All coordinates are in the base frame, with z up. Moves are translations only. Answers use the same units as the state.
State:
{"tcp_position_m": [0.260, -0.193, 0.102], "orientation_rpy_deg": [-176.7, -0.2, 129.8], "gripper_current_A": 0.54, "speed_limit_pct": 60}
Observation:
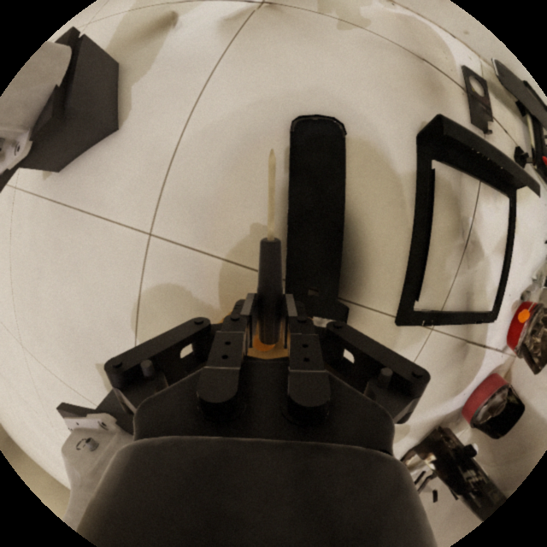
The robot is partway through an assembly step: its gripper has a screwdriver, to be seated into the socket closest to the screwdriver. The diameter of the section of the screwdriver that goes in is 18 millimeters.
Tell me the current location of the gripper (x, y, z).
[0.260, -0.193, 0.102]

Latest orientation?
[-176.7, -0.2, 129.8]
